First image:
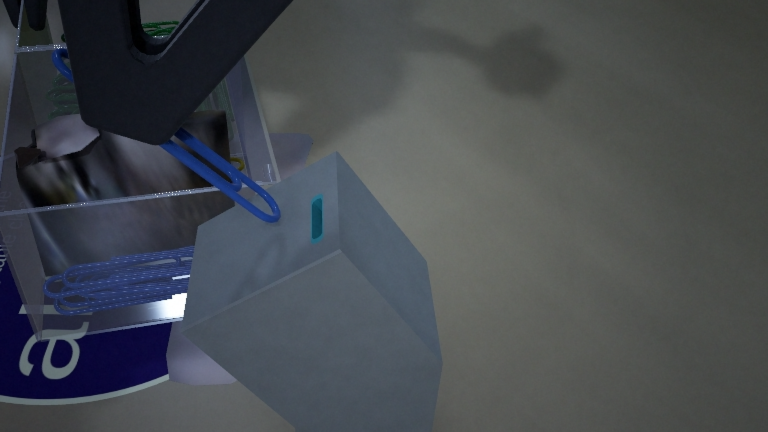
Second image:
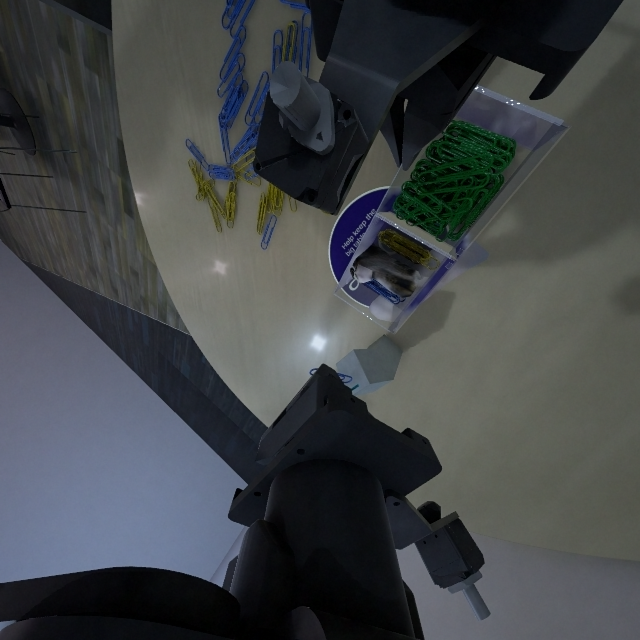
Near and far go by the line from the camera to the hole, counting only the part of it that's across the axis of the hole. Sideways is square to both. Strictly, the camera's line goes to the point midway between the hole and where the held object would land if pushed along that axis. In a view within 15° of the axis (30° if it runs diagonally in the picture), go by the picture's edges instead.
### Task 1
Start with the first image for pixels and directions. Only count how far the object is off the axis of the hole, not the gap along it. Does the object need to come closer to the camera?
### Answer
Yes.
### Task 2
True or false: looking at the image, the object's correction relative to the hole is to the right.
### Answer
True
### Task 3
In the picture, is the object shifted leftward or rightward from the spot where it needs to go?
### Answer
It's shifted leftward.
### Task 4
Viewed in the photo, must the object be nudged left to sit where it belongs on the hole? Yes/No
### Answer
No
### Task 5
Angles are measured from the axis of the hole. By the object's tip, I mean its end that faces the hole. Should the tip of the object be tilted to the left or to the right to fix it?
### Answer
The tip should be tilted to the left.
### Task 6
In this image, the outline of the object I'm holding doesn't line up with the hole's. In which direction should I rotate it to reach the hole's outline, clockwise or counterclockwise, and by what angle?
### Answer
Clockwise, 9°.
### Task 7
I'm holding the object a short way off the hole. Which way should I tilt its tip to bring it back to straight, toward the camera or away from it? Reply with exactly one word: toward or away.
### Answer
away
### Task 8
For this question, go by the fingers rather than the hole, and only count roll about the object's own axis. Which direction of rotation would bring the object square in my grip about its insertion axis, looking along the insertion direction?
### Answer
Counterclockwise
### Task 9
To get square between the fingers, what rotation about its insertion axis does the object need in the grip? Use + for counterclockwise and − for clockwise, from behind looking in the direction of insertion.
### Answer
6°
